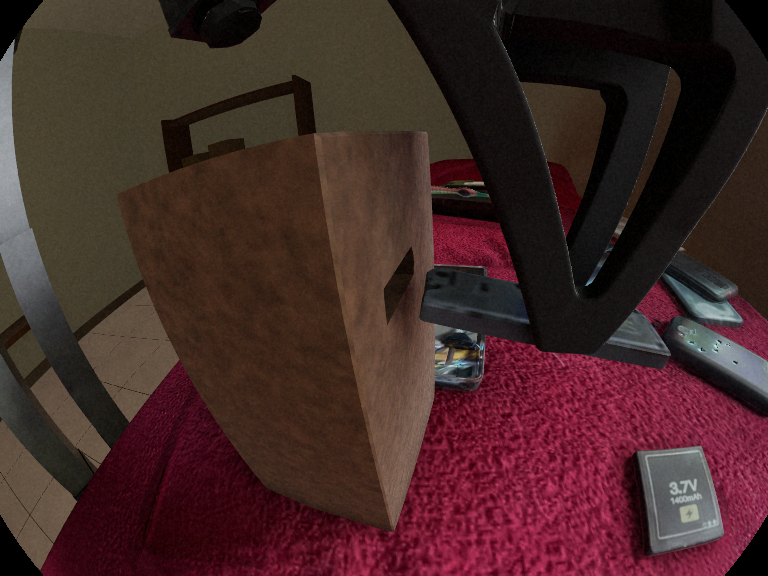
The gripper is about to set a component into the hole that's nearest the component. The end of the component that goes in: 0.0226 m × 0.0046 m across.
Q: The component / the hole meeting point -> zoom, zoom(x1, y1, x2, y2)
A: zoom(310, 120, 710, 520)
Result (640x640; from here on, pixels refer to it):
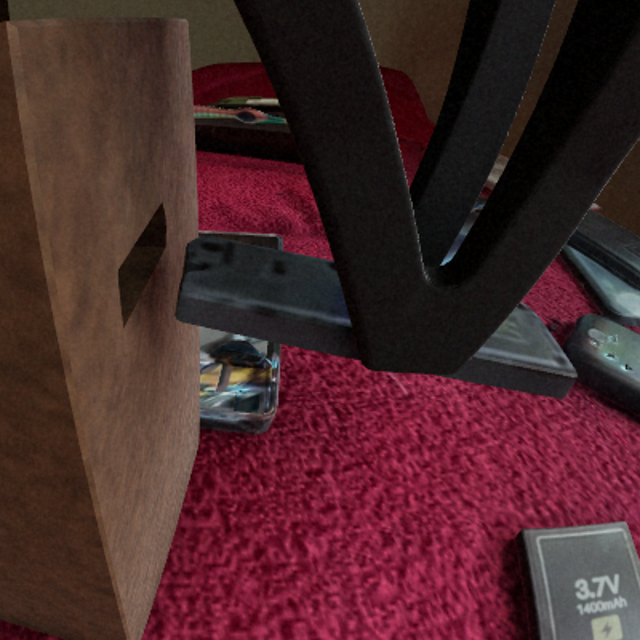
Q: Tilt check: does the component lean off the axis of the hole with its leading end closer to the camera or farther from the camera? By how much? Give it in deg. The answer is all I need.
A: closer, 4°
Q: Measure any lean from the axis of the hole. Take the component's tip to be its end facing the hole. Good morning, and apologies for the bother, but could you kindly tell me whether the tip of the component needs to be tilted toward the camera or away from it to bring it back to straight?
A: Away
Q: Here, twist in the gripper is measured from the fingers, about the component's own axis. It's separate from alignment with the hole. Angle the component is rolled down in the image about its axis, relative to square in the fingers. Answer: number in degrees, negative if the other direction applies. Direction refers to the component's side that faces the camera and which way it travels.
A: 0
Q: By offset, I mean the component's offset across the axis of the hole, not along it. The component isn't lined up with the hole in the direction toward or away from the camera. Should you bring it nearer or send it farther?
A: Nearer
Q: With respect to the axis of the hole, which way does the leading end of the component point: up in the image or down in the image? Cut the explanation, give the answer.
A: up
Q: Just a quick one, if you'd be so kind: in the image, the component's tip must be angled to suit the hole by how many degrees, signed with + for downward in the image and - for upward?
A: +8°
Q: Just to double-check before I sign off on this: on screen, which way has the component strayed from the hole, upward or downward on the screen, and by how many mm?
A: Downward, 1.9 mm
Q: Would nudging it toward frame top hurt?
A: No
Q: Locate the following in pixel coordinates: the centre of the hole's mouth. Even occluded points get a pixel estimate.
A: [146, 255]
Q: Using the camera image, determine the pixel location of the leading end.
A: [179, 270]
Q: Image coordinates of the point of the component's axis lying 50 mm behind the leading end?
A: [476, 330]
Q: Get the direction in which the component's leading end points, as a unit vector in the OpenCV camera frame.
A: [-0.95, -0.19, 0.23]
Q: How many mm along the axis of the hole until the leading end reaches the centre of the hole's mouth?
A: 4.9 mm
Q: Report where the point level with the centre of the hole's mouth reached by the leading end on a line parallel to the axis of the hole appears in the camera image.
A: [148, 268]
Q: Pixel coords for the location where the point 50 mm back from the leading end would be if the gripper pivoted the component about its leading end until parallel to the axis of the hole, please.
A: [492, 290]
